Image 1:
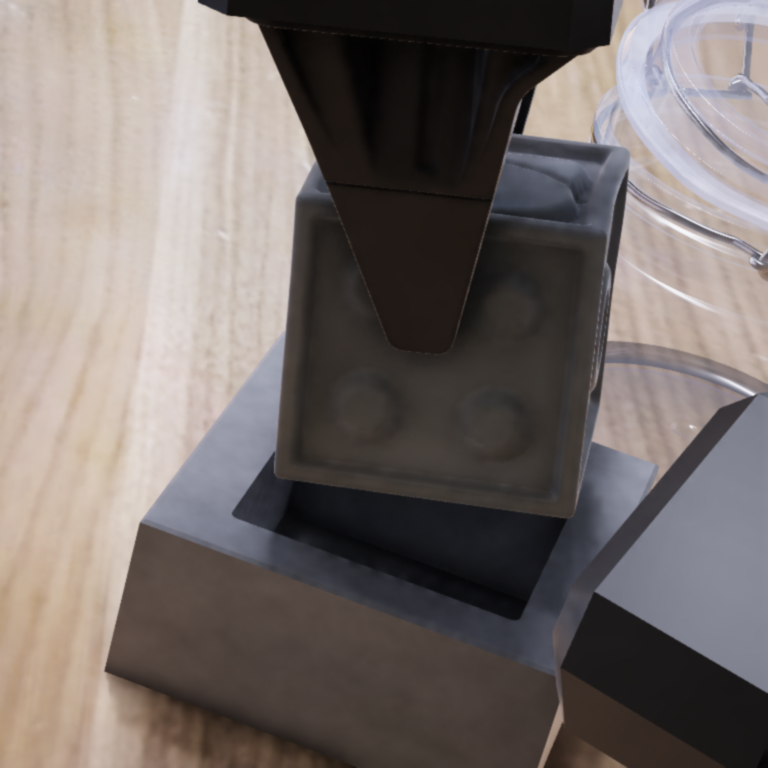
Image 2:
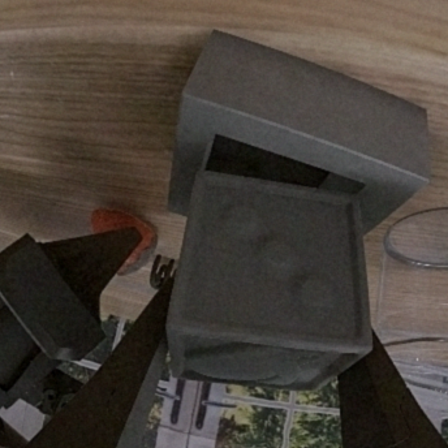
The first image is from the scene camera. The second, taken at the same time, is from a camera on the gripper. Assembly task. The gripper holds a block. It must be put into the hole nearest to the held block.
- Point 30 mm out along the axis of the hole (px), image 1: (452, 364)
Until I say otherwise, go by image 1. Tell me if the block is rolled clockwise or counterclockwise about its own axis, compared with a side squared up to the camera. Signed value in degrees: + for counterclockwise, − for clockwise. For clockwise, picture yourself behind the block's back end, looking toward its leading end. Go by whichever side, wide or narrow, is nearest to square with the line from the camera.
-6
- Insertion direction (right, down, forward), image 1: [-0.24, 0.84, 0.48]
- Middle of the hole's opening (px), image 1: (413, 498)
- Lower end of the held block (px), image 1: (442, 445)
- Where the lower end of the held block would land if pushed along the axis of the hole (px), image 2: (271, 201)
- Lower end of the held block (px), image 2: (265, 228)
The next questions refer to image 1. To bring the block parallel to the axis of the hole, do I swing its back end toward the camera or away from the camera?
Toward
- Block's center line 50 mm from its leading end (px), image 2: (257, 356)
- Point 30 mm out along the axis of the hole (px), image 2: (252, 268)
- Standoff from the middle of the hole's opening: 12.1 mm
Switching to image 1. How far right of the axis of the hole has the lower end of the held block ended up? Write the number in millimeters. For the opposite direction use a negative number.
+2.3
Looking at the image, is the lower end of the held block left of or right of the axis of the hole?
Right
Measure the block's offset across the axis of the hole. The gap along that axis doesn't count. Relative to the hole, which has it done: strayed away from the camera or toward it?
away
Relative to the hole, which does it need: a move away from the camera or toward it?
toward
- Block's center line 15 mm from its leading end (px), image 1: (449, 371)
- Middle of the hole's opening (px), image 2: (268, 197)
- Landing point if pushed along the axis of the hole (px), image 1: (426, 498)
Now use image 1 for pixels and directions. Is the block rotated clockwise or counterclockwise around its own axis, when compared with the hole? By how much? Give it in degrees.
Counterclockwise, 6°
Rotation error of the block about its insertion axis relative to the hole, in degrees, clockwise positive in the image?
-6
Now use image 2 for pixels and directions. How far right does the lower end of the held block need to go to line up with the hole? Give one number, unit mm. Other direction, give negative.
-1.4
